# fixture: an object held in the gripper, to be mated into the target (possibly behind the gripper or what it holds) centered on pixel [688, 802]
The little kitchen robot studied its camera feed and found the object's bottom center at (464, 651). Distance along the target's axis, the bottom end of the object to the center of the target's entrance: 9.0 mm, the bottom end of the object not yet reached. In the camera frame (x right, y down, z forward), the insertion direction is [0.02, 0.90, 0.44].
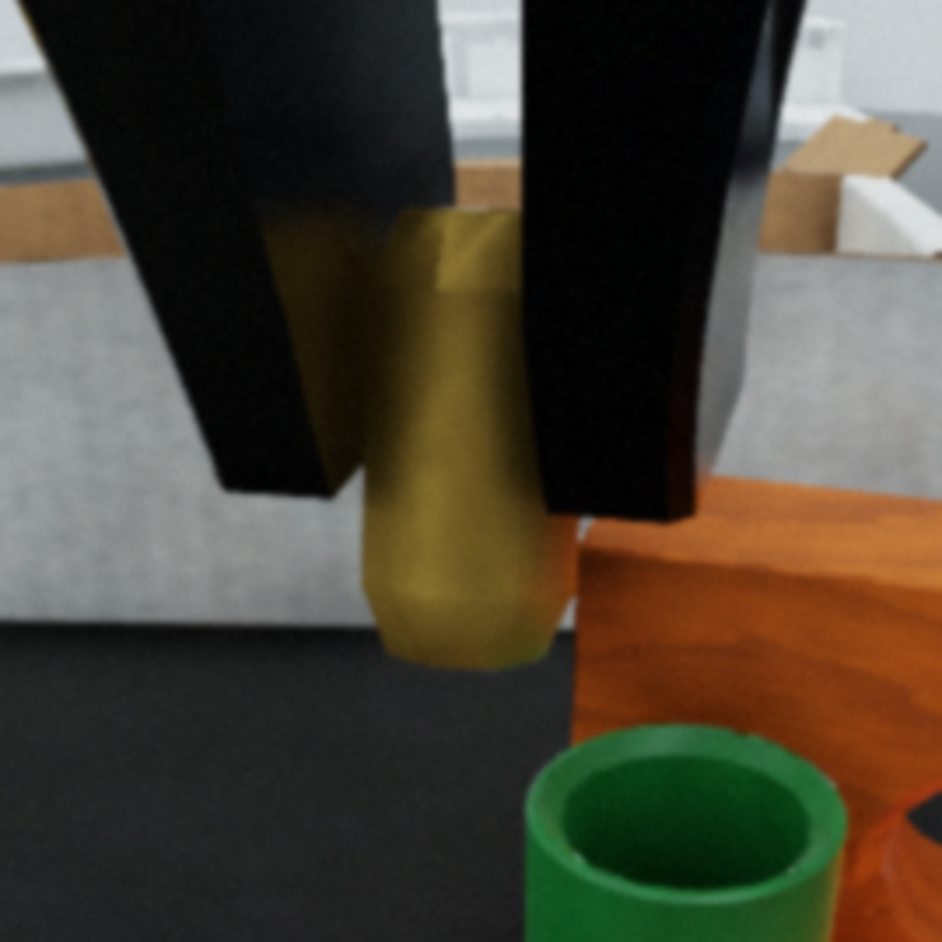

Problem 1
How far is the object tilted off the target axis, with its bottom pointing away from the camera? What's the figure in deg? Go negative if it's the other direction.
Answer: -13

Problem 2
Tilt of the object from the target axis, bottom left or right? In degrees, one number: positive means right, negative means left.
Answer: -2
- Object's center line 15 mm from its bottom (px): (474, 367)
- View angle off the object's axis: 75°
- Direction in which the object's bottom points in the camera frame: [-0.03, 0.97, 0.24]
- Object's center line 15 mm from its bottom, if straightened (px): (459, 378)
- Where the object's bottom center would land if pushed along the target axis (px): (467, 794)
